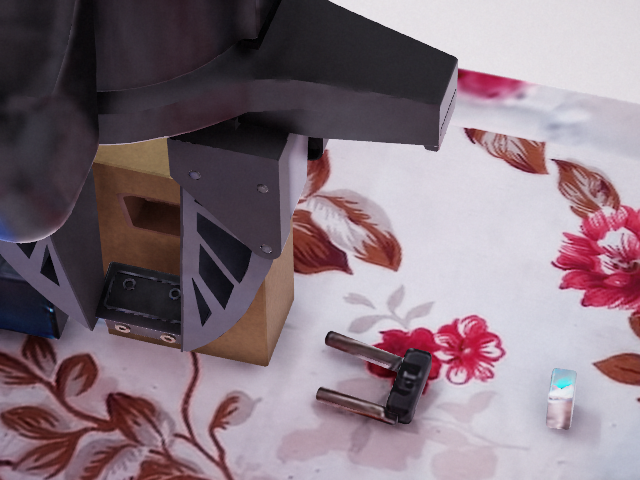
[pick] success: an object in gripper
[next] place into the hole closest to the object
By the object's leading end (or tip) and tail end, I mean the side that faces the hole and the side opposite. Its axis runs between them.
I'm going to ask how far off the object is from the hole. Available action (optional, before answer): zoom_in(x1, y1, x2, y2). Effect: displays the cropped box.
zoom_in(40, 130, 280, 370)
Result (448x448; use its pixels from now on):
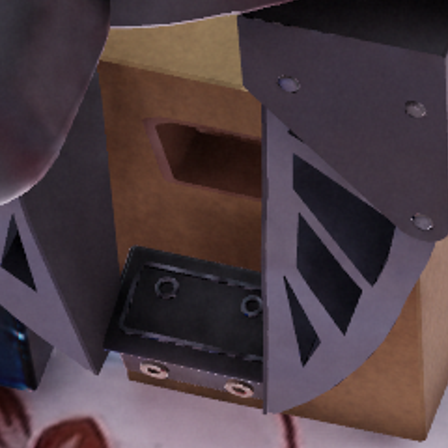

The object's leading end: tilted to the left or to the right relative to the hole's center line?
Left

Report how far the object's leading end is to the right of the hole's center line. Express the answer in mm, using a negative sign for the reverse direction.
3.1

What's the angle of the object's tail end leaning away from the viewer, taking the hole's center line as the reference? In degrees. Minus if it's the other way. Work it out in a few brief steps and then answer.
Leading end at (227,277)
10 mm back along its center line: (206,343)
If it were straight, that would be at (203,331)
The difference has a component of 12.2 px away from the viewer
At about 4.49 px/mm, that's 12.2 / 4.49 = 2.7 mm
Its tail end leans asin(2.7 / 10) = 16° that way, so its leading end points toward the viewer
So: 16

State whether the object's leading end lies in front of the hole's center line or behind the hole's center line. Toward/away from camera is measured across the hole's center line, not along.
Behind

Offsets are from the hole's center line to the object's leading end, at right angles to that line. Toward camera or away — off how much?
10.9 mm away from the camera.
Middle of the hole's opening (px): (251,168)
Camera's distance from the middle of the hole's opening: 58.9 cm
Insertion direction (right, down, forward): [0.28, -0.71, 0.64]
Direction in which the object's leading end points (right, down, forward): [0.26, -0.88, 0.40]
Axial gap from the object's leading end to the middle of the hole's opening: 10.1 mm
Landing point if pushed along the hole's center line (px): (252,223)
